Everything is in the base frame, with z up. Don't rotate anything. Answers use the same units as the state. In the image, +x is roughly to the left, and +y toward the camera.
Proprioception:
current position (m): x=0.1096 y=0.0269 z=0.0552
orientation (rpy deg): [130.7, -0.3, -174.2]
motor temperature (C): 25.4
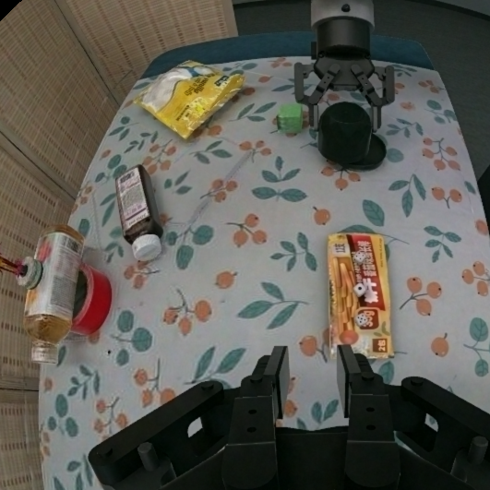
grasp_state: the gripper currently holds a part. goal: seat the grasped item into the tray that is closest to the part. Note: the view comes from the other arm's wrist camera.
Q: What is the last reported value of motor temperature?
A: 25.4 C
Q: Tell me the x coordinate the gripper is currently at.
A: 0.1096 m
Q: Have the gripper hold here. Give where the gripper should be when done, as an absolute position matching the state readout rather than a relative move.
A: x=0.1096 y=0.0269 z=0.0552
